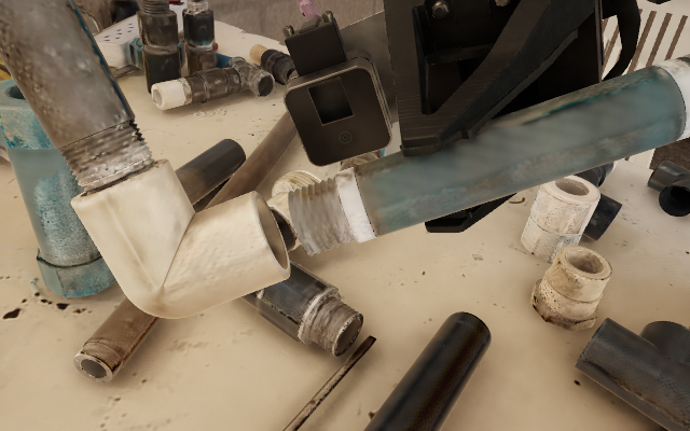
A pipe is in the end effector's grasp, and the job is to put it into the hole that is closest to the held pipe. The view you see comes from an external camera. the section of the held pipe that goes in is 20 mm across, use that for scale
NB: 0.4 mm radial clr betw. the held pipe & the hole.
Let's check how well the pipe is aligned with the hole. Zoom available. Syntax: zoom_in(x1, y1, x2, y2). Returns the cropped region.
zoom_in(170, 10, 490, 330)
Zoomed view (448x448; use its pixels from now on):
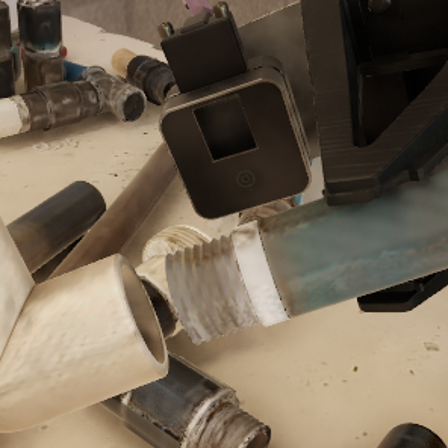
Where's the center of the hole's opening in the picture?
(143, 314)
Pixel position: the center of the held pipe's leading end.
(182, 299)
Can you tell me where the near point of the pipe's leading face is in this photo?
(172, 303)
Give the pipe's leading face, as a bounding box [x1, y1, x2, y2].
[163, 253, 200, 345]
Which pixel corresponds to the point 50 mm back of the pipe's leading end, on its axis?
(418, 221)
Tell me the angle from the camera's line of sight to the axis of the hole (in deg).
79°
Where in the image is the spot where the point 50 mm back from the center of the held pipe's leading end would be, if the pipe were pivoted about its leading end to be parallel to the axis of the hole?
(411, 211)
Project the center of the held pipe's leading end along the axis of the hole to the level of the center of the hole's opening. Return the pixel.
(143, 314)
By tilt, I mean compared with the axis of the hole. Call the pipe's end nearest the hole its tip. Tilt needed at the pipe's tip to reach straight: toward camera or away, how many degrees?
Toward, 5°
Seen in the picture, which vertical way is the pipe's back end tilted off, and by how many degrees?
Down, 3°
